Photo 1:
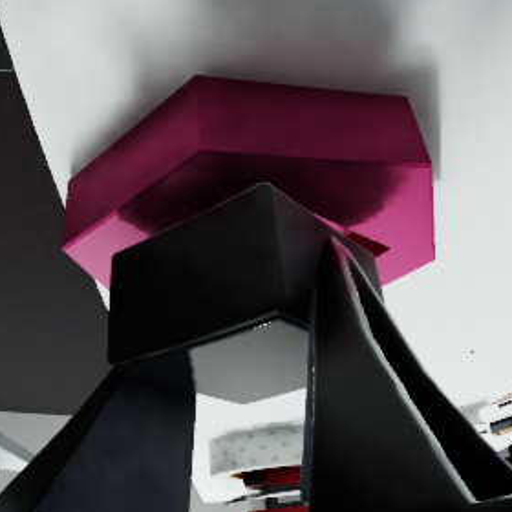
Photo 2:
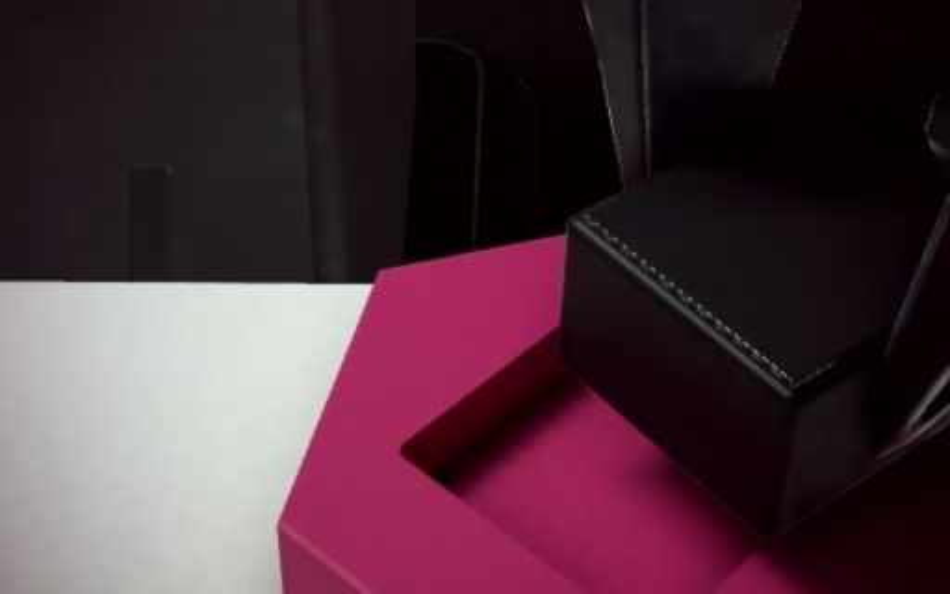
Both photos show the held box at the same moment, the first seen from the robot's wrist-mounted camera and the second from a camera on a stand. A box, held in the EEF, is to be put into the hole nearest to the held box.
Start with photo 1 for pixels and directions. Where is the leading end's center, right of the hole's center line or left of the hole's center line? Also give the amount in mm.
Left, 4.5 mm
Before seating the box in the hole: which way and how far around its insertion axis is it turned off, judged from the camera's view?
clockwise 7.9°
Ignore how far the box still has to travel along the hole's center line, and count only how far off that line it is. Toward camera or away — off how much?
21.2 mm toward the camera.
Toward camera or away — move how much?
21.2 mm away from the camera.
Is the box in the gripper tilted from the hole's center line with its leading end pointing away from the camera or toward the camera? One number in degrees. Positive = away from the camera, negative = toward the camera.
1.1
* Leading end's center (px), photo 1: (247,256)
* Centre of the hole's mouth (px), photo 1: (264,263)
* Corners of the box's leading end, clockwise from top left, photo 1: (108,252), (265,176), (375,252), (234,310)
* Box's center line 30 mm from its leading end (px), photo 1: (257,367)
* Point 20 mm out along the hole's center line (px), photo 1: (272,326)
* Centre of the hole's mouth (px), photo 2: (638,443)
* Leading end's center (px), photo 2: (772,379)
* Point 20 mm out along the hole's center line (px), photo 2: (646,354)
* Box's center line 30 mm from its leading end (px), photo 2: (798,235)
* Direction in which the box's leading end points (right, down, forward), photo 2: [-0.03, 0.73, 0.68]
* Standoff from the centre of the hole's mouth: 8.1 mm
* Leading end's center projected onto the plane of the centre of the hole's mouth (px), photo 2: (766,415)
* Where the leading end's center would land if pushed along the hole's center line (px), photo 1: (244,229)
